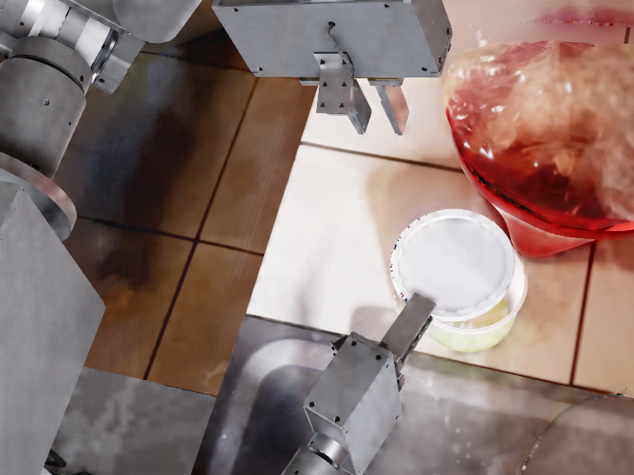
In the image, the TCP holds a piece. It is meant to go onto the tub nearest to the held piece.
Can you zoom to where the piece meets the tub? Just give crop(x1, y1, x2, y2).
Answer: crop(280, 170, 580, 470)
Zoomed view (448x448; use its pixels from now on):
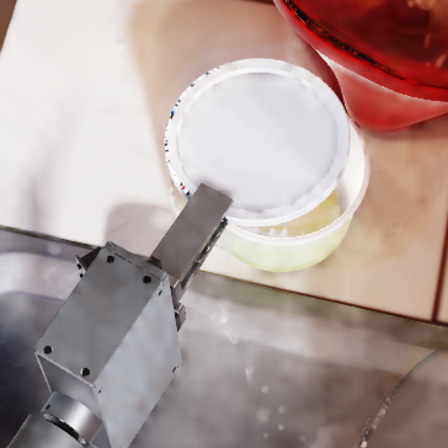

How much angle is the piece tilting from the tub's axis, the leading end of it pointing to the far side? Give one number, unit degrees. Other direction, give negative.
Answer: -1

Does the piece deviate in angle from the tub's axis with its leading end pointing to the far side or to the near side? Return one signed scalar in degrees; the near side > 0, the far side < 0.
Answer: 1

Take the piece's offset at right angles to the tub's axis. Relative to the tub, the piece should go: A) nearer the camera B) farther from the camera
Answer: A

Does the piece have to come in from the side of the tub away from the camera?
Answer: Yes

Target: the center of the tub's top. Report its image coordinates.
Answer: (279, 163)

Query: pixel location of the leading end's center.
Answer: (256, 142)

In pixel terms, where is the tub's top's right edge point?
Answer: (370, 162)

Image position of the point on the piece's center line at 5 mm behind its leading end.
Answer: (256, 139)

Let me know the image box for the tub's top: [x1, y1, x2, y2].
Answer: [191, 86, 369, 243]

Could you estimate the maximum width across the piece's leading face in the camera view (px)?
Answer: 186 px

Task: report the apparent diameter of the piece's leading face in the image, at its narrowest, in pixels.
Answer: 163 px

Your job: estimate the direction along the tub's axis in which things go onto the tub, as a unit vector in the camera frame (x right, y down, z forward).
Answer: [0.12, 0.48, 0.87]

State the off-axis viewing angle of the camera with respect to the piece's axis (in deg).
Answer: 28 degrees

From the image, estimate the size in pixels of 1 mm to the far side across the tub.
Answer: 1.3

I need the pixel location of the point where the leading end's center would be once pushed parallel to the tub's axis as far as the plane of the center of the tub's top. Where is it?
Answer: (257, 153)
